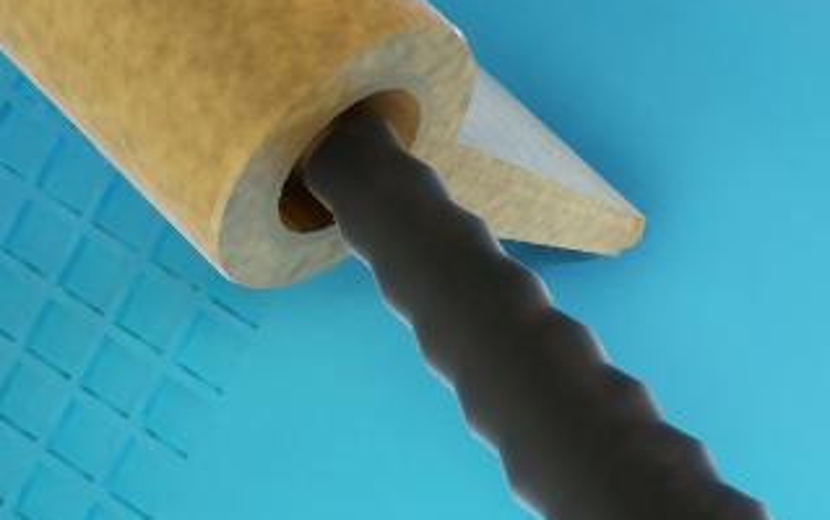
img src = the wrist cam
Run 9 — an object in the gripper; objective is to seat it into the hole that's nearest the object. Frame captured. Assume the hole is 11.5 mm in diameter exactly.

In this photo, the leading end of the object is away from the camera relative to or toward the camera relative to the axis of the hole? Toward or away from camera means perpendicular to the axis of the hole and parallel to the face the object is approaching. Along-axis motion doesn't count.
Toward

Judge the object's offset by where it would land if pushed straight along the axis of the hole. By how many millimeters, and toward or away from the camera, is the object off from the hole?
2.9 mm toward the camera.

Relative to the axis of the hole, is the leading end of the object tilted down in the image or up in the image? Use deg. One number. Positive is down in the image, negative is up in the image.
-6

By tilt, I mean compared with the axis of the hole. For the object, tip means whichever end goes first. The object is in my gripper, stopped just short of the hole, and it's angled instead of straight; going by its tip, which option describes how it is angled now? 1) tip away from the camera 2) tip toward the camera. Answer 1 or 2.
1

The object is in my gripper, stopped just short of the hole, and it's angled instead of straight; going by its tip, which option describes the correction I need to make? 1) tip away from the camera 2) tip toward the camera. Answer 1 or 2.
2

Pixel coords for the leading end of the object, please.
x=349, y=156

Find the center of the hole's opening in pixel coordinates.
x=350, y=162

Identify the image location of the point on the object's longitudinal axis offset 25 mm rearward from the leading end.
x=588, y=451

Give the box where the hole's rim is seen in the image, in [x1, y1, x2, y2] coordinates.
[278, 87, 420, 234]

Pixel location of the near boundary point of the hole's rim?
x=319, y=131

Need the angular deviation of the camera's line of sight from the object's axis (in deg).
57 deg

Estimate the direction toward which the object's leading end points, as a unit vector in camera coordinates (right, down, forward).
[-0.59, -0.70, 0.40]

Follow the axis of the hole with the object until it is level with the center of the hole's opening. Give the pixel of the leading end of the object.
x=337, y=145

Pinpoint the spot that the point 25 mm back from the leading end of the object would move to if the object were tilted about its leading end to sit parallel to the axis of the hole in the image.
x=634, y=430

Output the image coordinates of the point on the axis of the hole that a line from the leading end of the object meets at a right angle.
x=362, y=173

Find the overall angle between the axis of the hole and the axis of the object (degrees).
9 deg
